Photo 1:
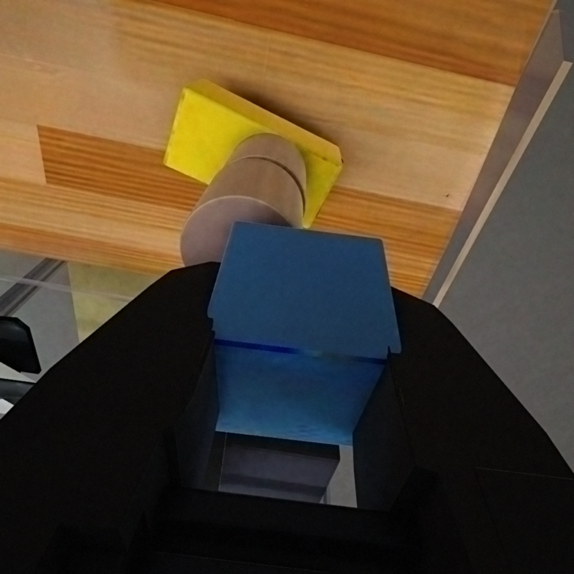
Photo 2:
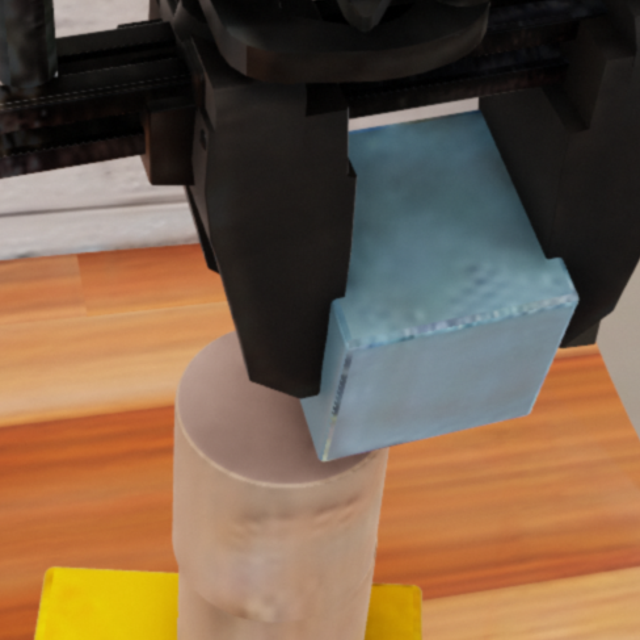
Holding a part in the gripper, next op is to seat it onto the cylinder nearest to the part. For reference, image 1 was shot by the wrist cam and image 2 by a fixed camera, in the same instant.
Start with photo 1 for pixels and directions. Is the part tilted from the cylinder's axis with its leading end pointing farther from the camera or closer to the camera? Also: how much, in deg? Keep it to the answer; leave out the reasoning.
closer, 11 degrees
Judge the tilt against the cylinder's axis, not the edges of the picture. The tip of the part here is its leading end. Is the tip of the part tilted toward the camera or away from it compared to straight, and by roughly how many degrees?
Toward the camera, 11°
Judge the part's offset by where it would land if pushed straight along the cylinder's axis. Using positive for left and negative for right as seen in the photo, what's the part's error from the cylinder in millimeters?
-14.1 mm
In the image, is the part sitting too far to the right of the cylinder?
Yes
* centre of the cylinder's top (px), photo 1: [240, 255]
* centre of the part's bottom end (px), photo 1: [299, 283]
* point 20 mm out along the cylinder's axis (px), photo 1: [225, 306]
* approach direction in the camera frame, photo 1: [0.04, -0.56, 0.83]
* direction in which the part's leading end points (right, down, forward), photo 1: [0.08, -0.71, 0.70]
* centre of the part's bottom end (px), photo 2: [392, 343]
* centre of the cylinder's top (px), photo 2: [285, 399]
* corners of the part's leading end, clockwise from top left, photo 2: [256, 269], [458, 232], [532, 419], [319, 465]
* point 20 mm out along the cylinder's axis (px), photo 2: [293, 293]
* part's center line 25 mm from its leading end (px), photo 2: [420, 234]
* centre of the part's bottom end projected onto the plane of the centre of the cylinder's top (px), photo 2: [386, 383]
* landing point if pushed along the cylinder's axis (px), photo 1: [299, 264]
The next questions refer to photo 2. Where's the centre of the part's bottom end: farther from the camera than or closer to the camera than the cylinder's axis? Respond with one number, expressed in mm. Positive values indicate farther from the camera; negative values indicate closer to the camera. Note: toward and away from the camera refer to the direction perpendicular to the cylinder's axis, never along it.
4.7
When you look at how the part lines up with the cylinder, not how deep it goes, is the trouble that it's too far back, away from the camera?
Yes
